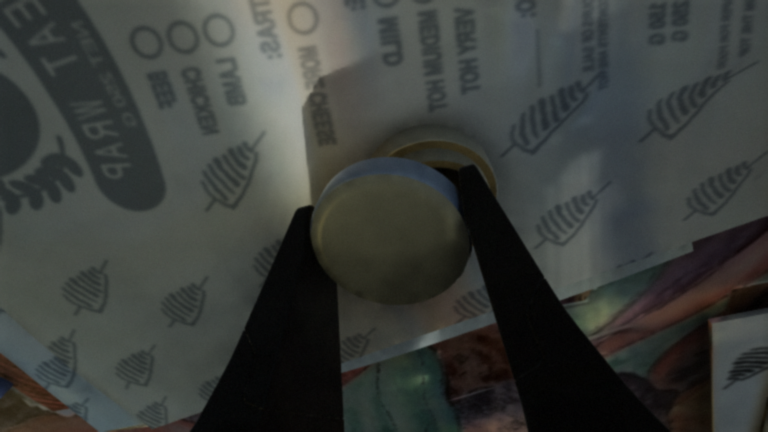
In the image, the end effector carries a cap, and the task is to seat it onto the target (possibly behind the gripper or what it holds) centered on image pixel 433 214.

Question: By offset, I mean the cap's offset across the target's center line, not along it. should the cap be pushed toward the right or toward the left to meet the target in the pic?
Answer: toward the right
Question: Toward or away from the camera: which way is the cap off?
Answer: Toward the camera
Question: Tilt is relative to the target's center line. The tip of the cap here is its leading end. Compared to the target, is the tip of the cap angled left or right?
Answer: Right.
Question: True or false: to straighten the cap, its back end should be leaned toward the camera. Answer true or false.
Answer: false
